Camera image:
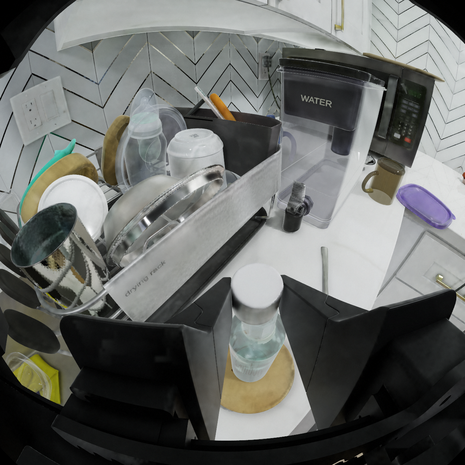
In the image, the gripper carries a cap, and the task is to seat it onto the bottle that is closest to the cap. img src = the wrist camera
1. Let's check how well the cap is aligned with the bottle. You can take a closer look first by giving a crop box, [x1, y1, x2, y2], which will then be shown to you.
[220, 260, 320, 360]
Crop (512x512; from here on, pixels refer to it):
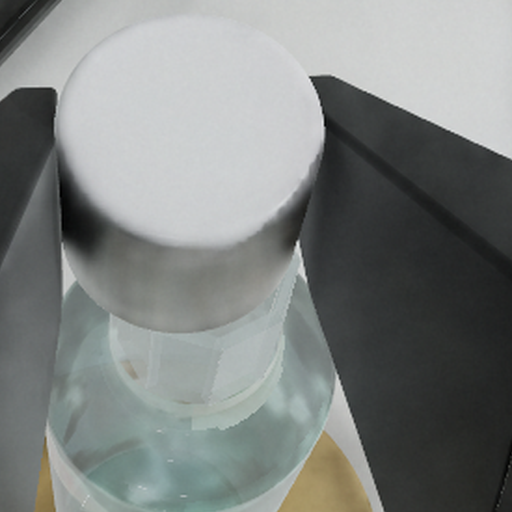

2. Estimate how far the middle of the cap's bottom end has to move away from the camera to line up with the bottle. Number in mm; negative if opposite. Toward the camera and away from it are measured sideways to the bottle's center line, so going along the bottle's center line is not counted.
-2

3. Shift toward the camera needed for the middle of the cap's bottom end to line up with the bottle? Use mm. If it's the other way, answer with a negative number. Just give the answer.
2

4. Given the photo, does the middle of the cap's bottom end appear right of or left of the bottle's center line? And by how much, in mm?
Left, 4 mm

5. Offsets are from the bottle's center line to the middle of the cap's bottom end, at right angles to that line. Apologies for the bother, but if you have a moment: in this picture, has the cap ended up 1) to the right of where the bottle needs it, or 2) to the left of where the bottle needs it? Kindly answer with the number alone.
2

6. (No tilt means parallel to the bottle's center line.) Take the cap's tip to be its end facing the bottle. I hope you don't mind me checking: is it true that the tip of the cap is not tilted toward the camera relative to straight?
Yes

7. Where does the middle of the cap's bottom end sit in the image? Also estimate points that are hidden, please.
[179, 225]

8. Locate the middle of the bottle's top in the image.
[211, 267]

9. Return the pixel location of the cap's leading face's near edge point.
[159, 333]

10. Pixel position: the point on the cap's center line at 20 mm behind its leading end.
[190, 125]

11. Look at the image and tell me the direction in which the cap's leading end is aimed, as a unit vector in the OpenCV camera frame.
[0.04, 0.69, 0.73]

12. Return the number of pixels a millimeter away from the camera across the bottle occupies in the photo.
8.9

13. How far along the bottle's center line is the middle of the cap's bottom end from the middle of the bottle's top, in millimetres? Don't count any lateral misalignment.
3 mm

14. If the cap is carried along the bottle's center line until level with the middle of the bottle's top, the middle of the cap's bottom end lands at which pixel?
[177, 241]

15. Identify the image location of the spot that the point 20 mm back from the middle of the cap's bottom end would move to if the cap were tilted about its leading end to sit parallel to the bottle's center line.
[192, 114]
